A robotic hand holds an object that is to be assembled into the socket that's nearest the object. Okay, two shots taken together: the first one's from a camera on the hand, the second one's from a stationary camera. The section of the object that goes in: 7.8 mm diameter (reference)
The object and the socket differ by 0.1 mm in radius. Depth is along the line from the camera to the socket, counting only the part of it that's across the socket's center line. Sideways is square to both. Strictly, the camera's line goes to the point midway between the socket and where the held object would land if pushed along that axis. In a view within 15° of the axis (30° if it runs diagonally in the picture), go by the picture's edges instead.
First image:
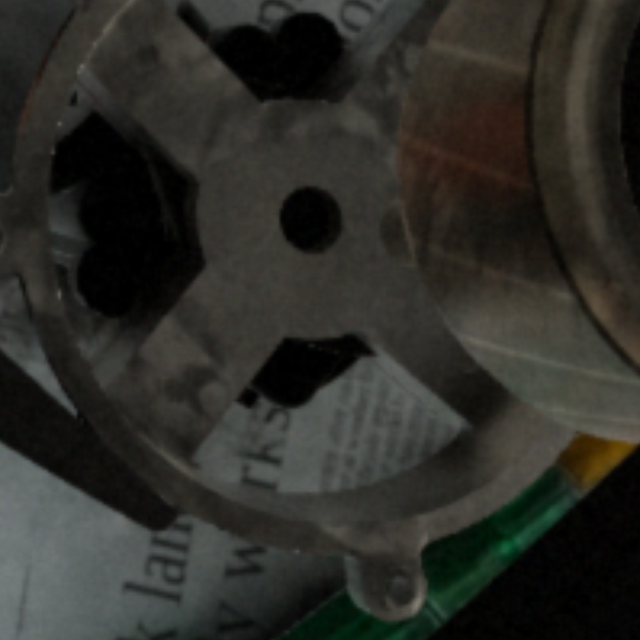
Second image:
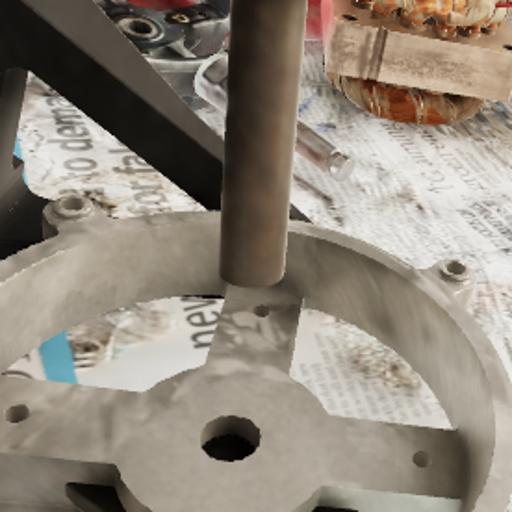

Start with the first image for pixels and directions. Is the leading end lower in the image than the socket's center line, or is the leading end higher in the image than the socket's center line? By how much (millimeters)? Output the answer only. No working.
0 mm
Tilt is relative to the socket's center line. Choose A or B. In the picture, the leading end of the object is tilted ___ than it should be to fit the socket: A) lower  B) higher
A
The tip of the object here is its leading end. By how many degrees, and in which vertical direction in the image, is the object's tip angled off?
8° down
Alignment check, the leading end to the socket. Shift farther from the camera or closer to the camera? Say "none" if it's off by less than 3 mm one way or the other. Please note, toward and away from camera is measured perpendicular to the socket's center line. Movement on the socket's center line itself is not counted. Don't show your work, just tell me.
none
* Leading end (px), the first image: (412, 231)
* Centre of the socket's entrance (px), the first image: (311, 219)
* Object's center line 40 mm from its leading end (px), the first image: (611, 189)
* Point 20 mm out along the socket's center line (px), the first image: (376, 228)
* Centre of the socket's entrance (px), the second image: (230, 437)
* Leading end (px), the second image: (251, 271)
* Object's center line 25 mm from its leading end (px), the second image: (264, 76)
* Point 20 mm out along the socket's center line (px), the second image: (245, 334)
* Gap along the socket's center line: 30 mm
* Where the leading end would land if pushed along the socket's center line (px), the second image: (227, 437)
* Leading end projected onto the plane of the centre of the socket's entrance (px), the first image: (308, 217)
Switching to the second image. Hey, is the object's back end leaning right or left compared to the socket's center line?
Left
